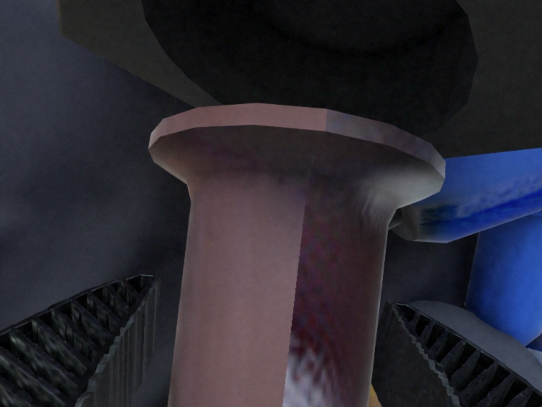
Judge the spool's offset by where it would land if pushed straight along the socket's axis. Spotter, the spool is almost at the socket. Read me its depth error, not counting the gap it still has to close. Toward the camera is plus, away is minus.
-15.5 mm

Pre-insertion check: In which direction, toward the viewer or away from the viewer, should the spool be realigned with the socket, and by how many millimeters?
Toward the viewer, 15.5 mm

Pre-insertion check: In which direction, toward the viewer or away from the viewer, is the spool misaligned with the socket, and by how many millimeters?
Away from the viewer, 15.5 mm

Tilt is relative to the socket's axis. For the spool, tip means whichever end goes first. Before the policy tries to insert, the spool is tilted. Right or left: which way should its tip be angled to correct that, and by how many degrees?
Right, 11.1 degrees

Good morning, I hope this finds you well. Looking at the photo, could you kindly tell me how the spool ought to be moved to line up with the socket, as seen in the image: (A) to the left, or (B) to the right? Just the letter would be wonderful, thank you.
A

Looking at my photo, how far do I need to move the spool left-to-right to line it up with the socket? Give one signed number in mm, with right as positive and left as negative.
-7.0 mm

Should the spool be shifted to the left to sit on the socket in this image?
Yes
